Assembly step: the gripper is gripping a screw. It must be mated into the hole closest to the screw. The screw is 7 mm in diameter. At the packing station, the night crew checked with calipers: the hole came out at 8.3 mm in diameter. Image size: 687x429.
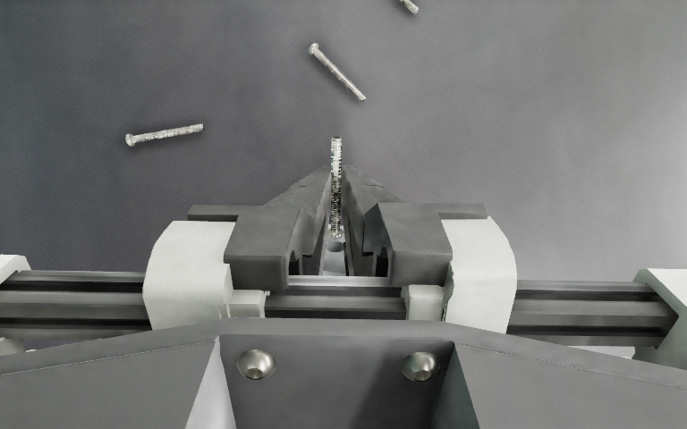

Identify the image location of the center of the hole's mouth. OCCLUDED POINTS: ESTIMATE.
(335, 246)

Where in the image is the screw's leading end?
(335, 237)

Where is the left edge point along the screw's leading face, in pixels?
(327, 236)

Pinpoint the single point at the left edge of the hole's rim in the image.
(325, 246)

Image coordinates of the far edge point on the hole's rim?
(335, 241)

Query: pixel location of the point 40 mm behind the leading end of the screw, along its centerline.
(336, 144)

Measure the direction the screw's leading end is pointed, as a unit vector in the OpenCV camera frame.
[-0.02, 0.89, 0.46]

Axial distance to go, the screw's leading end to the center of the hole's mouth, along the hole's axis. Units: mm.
2.3 mm

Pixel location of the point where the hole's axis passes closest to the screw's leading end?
(335, 242)

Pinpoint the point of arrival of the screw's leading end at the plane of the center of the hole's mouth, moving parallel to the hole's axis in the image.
(335, 241)

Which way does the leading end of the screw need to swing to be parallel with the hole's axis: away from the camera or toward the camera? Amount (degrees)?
away, 1 deg

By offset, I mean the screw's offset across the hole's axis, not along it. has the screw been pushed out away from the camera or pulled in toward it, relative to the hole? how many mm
pushed out away from the camera, 4.0 mm

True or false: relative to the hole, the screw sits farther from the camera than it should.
True
